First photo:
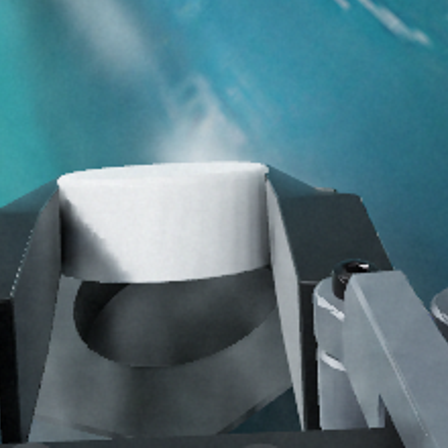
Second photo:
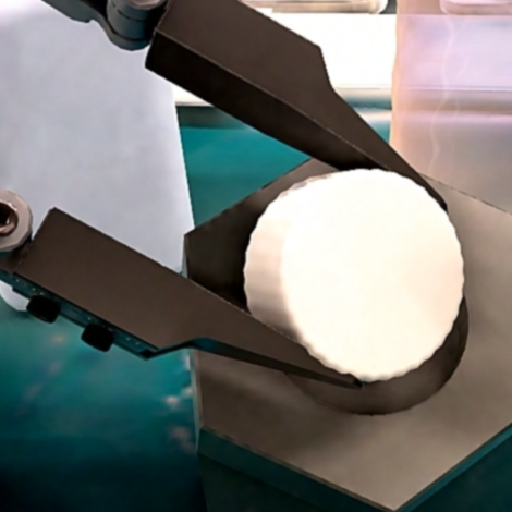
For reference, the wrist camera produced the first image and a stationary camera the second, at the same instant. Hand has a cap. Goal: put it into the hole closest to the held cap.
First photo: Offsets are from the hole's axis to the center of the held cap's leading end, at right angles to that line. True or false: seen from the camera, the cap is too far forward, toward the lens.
True

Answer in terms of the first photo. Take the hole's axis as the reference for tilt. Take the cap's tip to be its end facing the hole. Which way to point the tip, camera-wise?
Away from the camera.

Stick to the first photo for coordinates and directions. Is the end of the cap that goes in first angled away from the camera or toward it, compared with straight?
toward

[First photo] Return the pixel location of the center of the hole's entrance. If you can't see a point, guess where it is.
[179, 284]

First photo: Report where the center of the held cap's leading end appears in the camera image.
[167, 263]

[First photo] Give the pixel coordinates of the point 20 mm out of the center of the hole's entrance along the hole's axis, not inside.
[155, 188]

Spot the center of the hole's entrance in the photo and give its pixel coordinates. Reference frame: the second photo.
[366, 314]

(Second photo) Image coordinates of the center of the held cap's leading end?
[336, 275]

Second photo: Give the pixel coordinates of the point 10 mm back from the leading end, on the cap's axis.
[363, 275]

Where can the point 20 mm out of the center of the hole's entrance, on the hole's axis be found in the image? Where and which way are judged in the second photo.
[383, 273]

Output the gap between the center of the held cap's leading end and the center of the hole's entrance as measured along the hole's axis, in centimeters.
1.04

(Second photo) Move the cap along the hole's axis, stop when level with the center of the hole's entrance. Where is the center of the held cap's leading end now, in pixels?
[329, 296]

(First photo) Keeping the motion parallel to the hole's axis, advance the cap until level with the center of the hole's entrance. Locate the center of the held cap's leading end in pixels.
[180, 314]

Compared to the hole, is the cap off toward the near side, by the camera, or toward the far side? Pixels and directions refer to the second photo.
Toward the far side, 0.7 mm.

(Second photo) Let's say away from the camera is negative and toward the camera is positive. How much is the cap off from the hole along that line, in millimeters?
-0.7 mm

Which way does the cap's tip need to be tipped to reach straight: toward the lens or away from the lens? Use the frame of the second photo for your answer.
Toward the lens, by 12°.

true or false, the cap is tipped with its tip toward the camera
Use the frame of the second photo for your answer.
false

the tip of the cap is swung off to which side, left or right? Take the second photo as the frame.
left

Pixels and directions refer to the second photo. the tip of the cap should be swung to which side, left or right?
right
